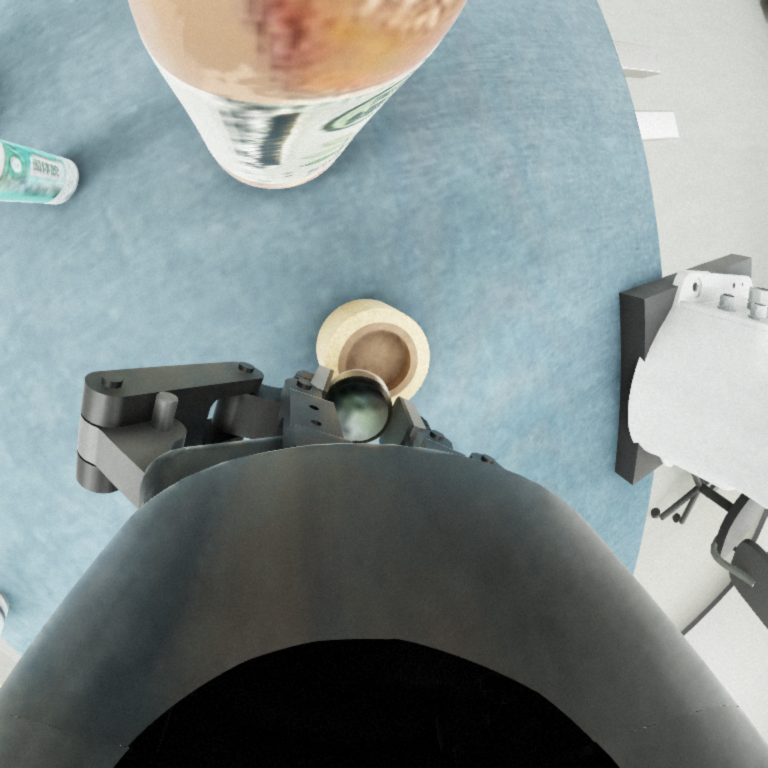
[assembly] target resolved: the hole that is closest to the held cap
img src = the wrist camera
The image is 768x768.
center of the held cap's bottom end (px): (356, 401)
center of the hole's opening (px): (378, 363)
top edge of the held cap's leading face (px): (355, 368)
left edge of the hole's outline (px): (345, 366)
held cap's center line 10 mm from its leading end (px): (357, 409)
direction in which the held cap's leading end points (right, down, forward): [-0.08, -0.27, 0.96]
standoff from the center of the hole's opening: 15 mm
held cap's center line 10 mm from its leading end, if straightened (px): (361, 411)
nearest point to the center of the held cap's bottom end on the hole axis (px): (388, 373)
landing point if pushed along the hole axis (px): (349, 389)

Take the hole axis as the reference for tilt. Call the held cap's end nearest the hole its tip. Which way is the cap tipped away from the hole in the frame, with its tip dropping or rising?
dropping

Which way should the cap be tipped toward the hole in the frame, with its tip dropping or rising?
rising

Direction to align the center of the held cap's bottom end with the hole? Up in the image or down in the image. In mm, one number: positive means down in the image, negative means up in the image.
-12

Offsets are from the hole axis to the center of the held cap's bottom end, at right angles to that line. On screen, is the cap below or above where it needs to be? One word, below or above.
below

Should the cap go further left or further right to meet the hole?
right

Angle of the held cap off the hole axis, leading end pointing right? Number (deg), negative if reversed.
12

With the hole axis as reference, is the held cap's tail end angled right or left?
left
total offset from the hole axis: 19 mm
